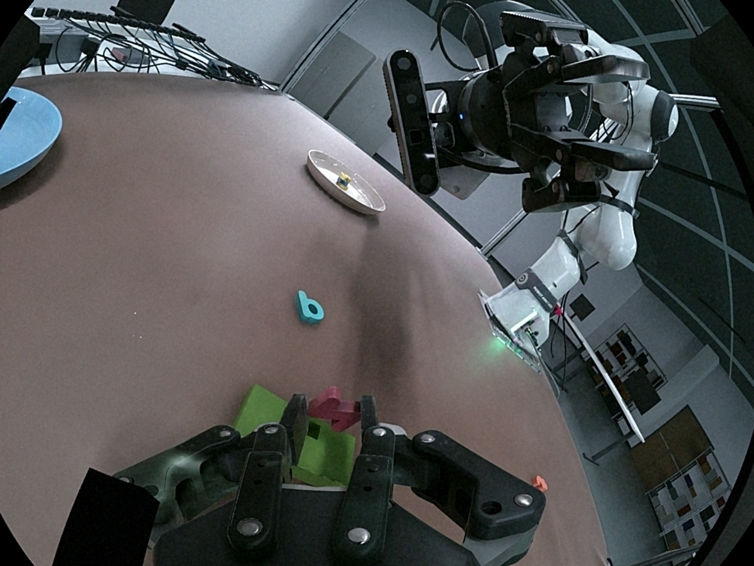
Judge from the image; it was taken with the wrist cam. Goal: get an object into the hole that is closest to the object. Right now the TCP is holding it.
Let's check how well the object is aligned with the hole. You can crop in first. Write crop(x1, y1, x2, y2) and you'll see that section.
crop(250, 360, 380, 490)
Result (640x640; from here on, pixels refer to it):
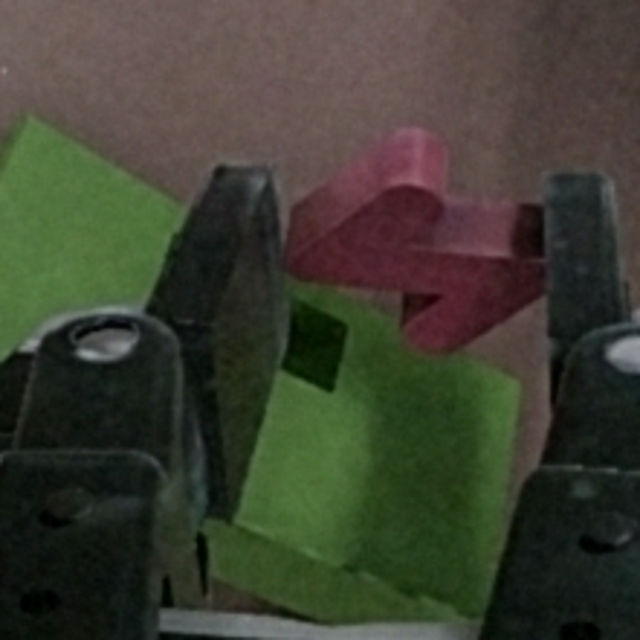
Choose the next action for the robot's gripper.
Tilt the object's tail end 10° nearer to the camera, pivoting on its leading end. Roll it 3° clockwise, as seen from its tail end. Shift the object 0.0053 m toward the top of the picture and 0.0046 m further from the camera. Then push it straight in.
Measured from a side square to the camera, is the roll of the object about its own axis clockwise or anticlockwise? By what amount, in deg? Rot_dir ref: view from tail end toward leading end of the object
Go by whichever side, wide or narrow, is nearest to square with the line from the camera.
36° anticlockwise
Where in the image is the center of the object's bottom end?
[359, 291]
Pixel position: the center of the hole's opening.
[253, 314]
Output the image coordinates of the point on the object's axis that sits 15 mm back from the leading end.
[445, 231]
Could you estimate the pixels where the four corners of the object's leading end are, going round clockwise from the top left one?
[283, 218], [436, 306], [433, 362], [275, 274]
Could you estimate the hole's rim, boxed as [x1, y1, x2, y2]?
[150, 231, 349, 394]
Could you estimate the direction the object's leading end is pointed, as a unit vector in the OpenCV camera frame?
[-0.71, 0.65, 0.27]
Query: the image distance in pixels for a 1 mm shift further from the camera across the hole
6.1
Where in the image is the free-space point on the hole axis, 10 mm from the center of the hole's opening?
[291, 285]
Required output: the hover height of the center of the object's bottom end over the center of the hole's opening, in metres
0.0248
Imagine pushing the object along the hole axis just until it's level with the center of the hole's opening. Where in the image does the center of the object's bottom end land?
[255, 364]
